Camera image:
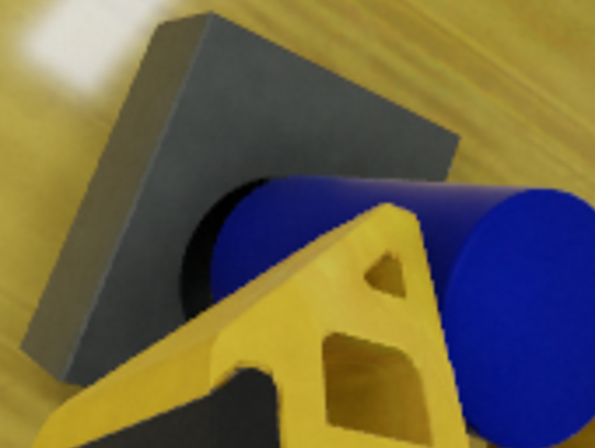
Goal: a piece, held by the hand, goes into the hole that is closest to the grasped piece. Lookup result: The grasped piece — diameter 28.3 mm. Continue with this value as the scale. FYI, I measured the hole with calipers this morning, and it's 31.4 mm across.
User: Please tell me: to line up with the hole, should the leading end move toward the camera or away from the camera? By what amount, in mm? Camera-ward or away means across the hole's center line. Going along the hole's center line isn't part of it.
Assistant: toward, 0.1 mm

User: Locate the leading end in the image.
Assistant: [294, 266]

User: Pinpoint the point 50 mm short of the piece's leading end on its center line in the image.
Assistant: [500, 309]

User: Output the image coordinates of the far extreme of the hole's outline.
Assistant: [357, 297]

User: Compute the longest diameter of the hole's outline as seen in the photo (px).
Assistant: 202 px

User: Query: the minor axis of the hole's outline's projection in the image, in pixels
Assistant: 176 px

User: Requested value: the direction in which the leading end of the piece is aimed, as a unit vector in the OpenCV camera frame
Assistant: [-0.61, 0.04, 0.79]

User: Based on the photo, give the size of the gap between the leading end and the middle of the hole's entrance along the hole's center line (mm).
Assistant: 4.9 mm

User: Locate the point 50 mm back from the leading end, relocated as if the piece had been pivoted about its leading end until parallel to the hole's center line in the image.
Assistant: [494, 319]

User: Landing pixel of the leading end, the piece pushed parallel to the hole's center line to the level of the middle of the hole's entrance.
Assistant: [280, 262]

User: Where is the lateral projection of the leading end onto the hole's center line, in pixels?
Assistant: [290, 279]
